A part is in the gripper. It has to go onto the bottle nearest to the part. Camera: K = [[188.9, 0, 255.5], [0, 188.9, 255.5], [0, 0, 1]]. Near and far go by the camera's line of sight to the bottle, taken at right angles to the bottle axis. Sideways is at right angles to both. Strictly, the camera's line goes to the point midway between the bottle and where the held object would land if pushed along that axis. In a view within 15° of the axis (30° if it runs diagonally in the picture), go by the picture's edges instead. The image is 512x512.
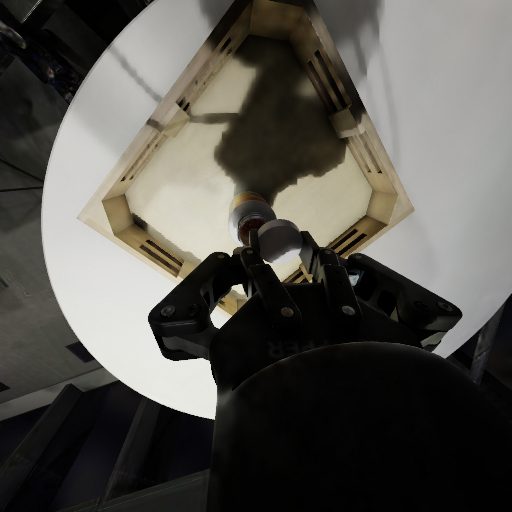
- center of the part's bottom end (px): (277, 239)
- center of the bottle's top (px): (255, 234)
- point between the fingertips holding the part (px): (277, 239)
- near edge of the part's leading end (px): (270, 220)
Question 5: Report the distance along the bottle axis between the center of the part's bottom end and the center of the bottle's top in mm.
Unclear at this size: about 5 to 26 mm. A closer look would help.
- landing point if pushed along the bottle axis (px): (273, 230)
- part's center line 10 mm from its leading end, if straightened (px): (280, 243)
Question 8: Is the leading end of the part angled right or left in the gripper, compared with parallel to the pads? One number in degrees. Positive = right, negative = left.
0
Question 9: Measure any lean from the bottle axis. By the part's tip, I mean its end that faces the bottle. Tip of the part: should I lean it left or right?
Left.
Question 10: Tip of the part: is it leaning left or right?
Right.
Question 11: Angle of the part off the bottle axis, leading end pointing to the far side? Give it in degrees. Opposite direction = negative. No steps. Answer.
-9
